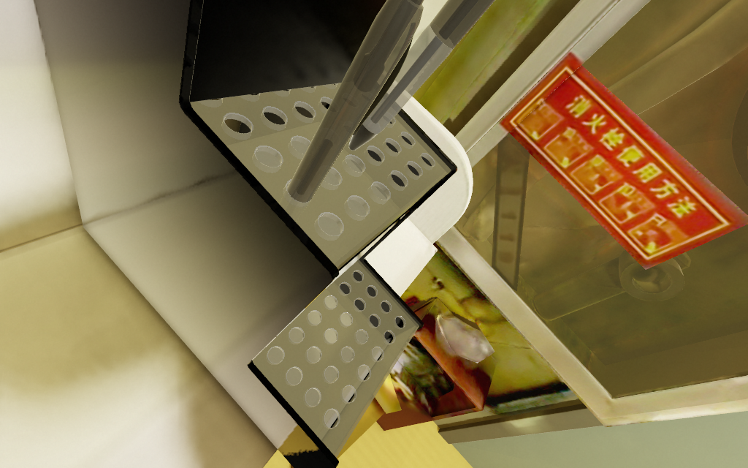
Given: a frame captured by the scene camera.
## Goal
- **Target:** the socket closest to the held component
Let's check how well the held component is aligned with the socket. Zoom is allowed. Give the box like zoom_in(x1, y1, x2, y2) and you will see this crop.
zoom_in(270, 60, 420, 210)
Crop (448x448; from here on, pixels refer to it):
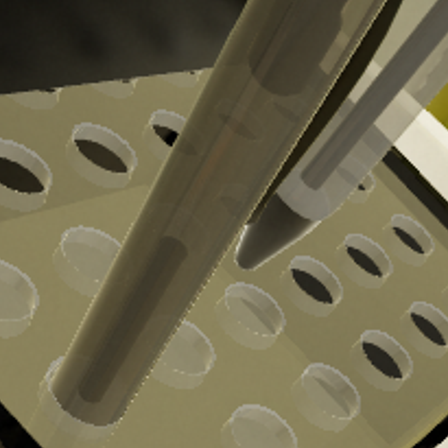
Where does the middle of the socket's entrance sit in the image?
[180, 345]
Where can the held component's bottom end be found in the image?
[242, 264]
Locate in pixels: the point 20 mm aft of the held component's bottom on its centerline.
[322, 165]
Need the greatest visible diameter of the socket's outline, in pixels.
72
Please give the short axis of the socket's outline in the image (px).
44
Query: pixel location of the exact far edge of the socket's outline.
[192, 326]
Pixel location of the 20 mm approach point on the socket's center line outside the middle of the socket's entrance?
[240, 250]
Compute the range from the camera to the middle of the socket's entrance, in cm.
14.7 cm
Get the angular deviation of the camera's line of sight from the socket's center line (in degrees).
51
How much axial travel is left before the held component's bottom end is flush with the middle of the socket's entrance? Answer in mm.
15.9 mm
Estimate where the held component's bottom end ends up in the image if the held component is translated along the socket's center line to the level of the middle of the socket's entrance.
[195, 336]
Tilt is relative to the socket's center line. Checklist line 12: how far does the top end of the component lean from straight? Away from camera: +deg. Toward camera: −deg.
-2°
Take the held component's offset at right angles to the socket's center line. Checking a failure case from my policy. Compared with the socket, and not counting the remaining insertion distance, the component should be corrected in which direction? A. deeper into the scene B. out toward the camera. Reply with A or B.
B
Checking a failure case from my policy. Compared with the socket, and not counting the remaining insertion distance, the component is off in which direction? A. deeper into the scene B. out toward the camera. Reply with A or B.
A
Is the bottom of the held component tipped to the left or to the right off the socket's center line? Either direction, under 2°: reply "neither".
left
